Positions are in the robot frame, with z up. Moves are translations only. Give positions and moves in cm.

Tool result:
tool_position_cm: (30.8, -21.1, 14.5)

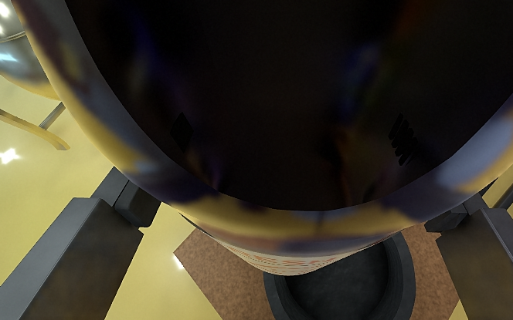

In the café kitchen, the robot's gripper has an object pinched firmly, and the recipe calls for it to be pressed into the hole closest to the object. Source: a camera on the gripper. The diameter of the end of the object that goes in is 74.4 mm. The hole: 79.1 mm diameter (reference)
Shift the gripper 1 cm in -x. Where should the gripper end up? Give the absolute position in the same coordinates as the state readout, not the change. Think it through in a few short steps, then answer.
Now at (30.8, -21.1, 14.5)
Move by (-1.0, 0.0, 0.0)
x: 30.8 - 1.0 = 29.8
y: -21.1 + 0.0 = -21.1
z: 14.5 + 0.0 = 14.5
=> (29.8, -21.1, 14.5)
